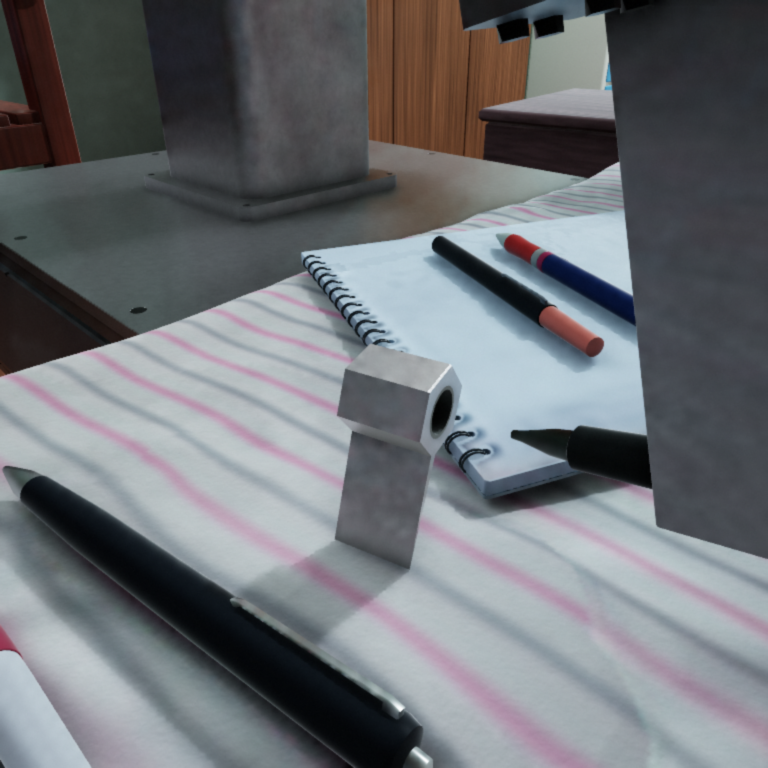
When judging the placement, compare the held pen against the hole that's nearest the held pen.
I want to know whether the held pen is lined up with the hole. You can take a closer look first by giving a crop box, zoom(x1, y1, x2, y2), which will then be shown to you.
zoom(430, 300, 690, 560)
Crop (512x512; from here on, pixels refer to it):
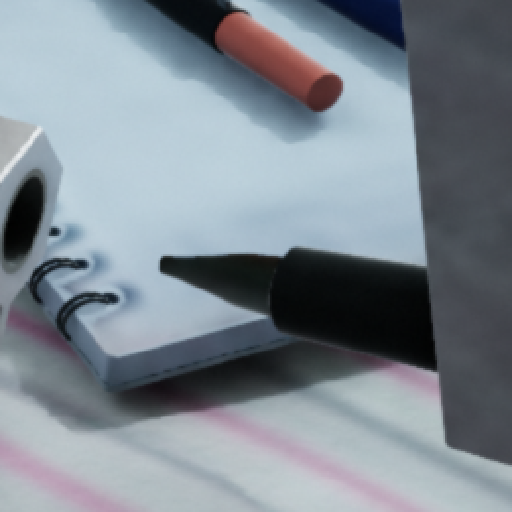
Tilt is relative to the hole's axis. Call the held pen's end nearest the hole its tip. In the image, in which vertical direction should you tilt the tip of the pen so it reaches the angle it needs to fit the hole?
Up
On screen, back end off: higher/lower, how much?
Higher, 4.4°
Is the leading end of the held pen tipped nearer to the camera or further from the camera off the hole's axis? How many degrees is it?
further, 20.2°
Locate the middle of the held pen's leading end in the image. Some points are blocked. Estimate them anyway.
[163, 264]
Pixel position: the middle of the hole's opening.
[23, 221]
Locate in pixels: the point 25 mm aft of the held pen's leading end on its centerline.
[372, 306]
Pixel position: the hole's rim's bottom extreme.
[10, 266]
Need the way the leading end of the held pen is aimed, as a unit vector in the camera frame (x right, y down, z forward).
[-0.69, -0.11, 0.72]
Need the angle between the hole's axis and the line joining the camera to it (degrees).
69.6°
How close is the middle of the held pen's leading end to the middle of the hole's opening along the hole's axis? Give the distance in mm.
17.6 mm
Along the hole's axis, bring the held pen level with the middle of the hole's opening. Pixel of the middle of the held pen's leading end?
[23, 223]
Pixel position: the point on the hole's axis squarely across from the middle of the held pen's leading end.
[164, 262]
